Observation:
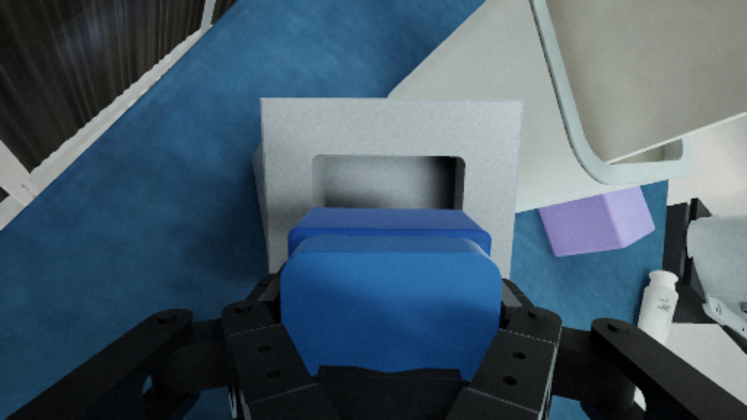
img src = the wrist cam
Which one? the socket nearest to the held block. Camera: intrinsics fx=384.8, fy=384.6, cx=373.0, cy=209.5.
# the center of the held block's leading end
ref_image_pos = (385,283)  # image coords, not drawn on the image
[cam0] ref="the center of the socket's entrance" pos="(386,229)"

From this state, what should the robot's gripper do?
Swing the held block's back end 3 deg to the left, pivoting on its leading end. Shift the held block 2.6 mm to the left and 18.6 mm toward the viewer. Then slide it straight in.
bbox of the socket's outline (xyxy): [311, 154, 465, 301]
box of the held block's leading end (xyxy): [307, 207, 467, 355]

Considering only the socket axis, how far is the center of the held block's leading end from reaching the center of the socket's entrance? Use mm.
Hard to tell from this far: about 5 to 24 mm. A closer look would settle it.
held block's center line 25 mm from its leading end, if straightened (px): (382,311)
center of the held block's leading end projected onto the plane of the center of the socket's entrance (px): (387,268)
